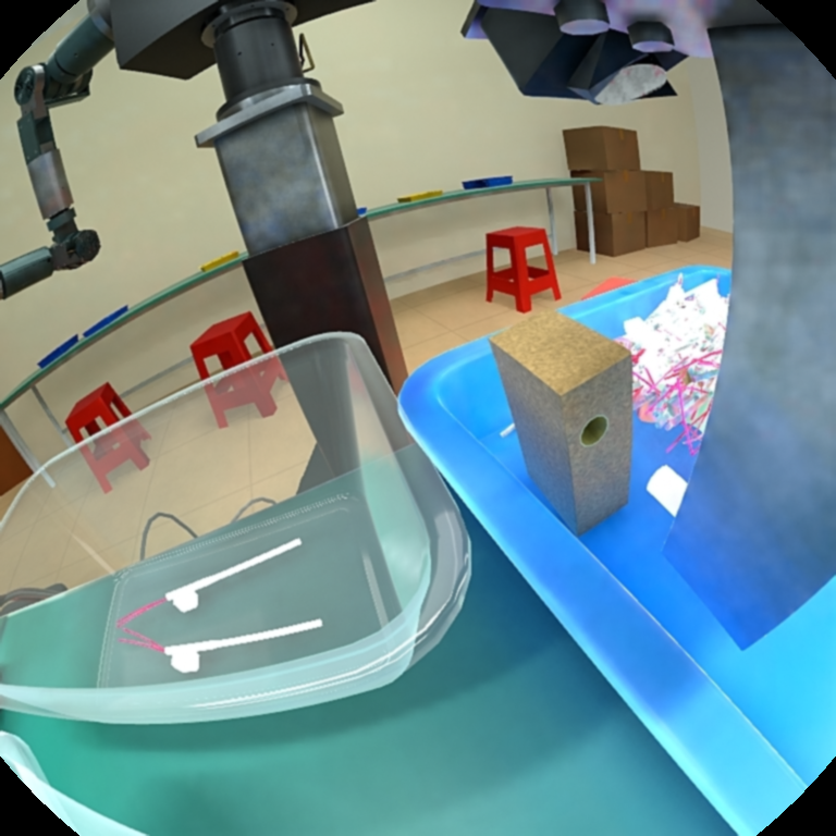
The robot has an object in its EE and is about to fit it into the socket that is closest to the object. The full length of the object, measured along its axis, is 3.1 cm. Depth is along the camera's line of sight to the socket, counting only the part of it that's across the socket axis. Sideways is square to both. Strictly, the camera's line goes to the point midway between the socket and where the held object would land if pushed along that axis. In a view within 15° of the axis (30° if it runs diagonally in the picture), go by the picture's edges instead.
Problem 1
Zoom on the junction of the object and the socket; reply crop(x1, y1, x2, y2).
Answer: crop(560, 370, 720, 530)
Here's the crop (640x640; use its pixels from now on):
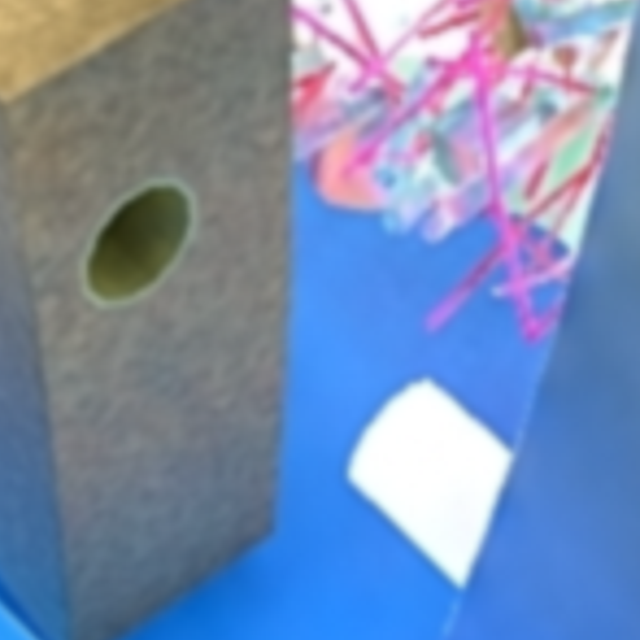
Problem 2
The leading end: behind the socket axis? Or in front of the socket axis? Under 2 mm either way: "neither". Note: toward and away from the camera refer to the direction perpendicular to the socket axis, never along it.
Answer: In front
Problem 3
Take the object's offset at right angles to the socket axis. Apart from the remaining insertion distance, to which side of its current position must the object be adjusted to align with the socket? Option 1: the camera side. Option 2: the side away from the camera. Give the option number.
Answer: 2
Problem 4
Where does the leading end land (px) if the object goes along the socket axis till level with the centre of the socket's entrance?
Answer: (139, 205)
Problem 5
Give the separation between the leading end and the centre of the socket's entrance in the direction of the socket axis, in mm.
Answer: 22
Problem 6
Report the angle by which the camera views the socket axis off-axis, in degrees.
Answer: 55.4
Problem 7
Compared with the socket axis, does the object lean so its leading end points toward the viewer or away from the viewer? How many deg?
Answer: 0.0°
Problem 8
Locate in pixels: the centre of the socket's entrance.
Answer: (139, 244)
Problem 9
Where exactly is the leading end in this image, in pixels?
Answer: (393, 434)
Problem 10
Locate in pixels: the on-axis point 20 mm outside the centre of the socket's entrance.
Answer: (366, 455)
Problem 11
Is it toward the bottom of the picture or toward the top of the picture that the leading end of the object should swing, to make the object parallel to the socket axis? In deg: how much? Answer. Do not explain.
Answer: 0.9° up
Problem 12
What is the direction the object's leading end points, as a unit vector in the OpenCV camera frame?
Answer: [-0.30, -0.50, 0.81]
